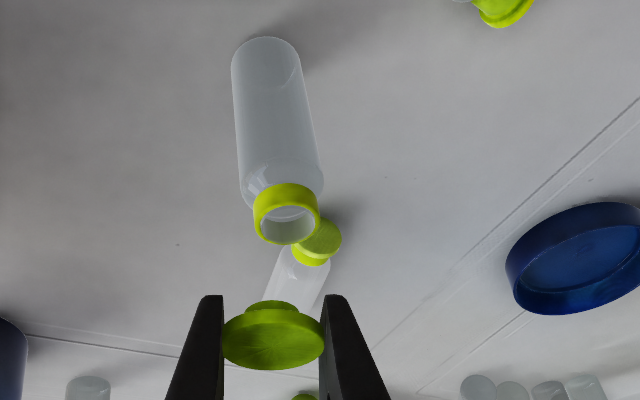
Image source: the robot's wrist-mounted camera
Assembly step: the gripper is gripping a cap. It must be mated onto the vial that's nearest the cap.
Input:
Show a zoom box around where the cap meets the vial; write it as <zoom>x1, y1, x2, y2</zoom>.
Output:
<zoom>50, 30, 420, 400</zoom>
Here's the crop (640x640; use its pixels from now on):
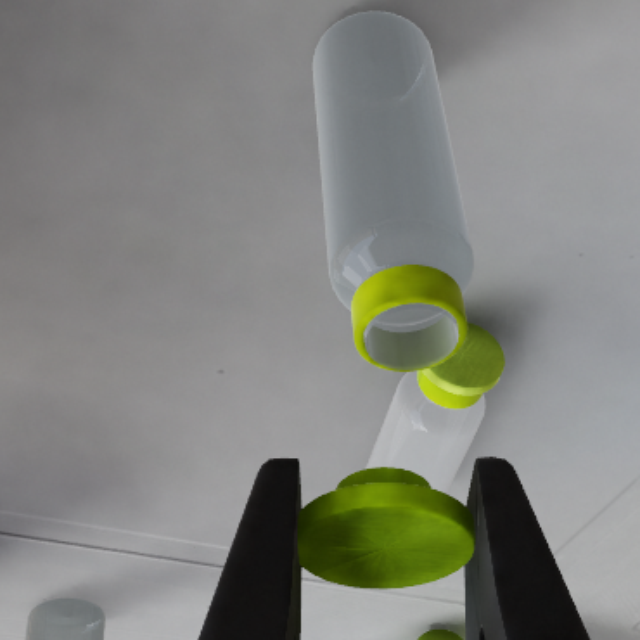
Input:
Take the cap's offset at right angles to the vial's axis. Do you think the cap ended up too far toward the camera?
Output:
Yes
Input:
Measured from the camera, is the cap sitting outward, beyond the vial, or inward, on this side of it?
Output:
Inward
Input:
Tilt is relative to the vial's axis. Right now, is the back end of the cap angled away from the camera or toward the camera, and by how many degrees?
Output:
Away from the camera, 4 degrees
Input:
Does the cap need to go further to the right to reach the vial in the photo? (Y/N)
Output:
Y
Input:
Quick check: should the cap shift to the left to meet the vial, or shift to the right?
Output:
It should shift to the right.
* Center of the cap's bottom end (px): (383, 490)
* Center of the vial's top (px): (411, 337)
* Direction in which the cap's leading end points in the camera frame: [-0.05, -0.78, 0.62]
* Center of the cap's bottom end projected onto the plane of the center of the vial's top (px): (360, 281)
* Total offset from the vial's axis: 12 mm
